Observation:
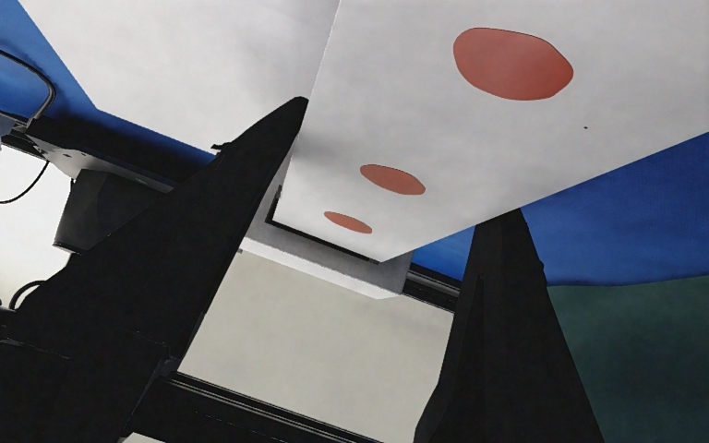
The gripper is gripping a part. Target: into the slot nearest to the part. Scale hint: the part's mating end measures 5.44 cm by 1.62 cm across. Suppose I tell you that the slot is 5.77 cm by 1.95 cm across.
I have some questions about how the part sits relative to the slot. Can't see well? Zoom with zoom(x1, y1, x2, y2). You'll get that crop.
zoom(240, 0, 590, 350)
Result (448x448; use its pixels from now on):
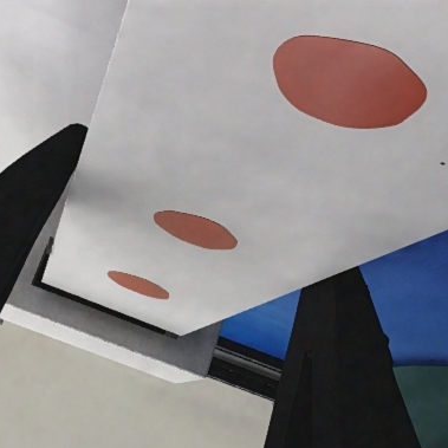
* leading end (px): [119, 289]
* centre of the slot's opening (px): [113, 288]
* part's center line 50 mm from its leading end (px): [149, 259]
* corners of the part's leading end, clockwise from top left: [57, 241], [194, 295], [181, 336], [41, 282]
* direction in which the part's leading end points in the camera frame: [-0.21, 0.18, 0.96]

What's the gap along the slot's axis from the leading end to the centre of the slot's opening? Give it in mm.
Can't tell exactly when looking along the axis: probably 2 to 27 mm. A look from the side would settle it.
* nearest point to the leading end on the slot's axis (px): [116, 285]
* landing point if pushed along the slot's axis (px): [117, 291]

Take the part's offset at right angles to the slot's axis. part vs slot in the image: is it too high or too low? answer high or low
low

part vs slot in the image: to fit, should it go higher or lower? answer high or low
high

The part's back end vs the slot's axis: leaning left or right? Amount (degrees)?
0°

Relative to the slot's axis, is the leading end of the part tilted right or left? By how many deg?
0°

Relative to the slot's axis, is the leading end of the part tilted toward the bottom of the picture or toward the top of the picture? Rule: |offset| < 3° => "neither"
neither

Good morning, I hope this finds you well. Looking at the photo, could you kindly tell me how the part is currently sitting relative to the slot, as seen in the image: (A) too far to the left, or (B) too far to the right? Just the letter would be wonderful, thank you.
B

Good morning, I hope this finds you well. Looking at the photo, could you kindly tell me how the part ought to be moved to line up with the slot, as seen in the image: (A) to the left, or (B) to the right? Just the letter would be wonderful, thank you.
A

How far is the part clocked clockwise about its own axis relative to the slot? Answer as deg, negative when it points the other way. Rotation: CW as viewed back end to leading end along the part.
0

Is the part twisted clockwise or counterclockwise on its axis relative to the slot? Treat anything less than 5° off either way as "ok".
ok
